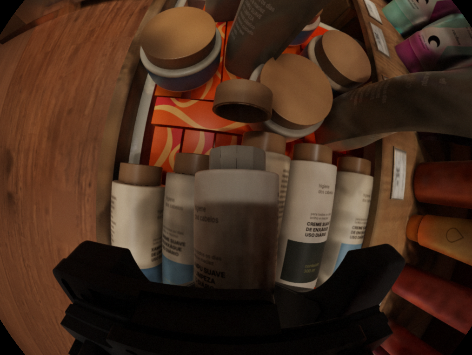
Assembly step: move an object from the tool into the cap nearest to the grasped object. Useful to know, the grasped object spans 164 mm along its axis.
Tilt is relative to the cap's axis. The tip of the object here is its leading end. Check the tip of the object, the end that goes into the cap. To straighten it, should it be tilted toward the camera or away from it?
Toward the camera

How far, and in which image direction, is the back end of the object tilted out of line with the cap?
6° to the right
